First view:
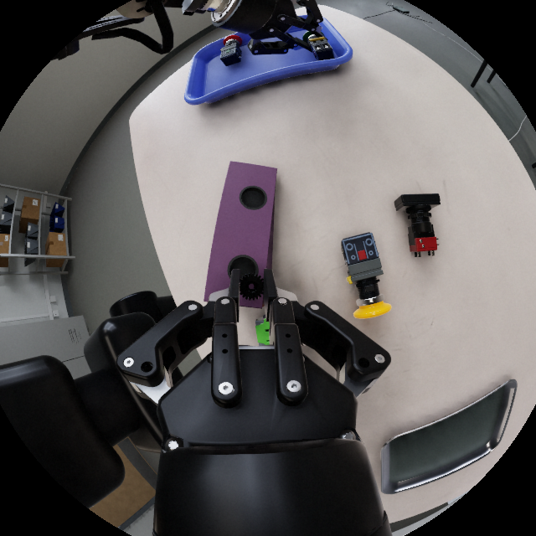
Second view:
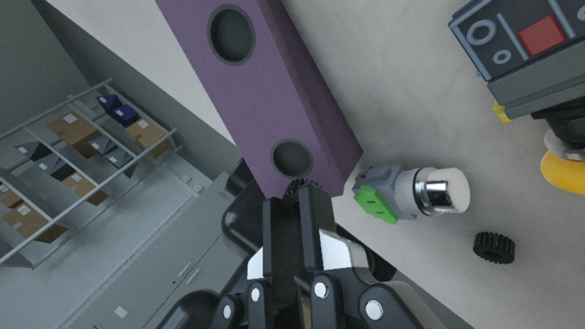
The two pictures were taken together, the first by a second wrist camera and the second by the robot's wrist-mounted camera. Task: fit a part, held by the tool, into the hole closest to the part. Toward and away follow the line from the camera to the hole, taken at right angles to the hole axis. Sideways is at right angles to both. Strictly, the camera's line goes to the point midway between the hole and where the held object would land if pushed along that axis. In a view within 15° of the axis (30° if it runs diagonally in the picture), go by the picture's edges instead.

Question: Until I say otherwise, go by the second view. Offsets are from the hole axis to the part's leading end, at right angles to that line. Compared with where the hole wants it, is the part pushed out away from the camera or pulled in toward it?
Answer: Pushed out
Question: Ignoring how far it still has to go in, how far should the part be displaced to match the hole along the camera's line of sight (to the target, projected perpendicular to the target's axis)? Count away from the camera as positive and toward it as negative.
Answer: -3.8 mm
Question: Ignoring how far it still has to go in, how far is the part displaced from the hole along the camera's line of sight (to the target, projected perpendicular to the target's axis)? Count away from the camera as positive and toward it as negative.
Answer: +3.8 mm
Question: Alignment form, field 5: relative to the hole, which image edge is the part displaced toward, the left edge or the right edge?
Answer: Right edge
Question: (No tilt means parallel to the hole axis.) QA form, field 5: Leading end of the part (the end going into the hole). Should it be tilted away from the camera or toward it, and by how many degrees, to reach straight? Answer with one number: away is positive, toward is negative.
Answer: 6°
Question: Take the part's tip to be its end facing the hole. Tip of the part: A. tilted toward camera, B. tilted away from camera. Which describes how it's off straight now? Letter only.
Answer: A
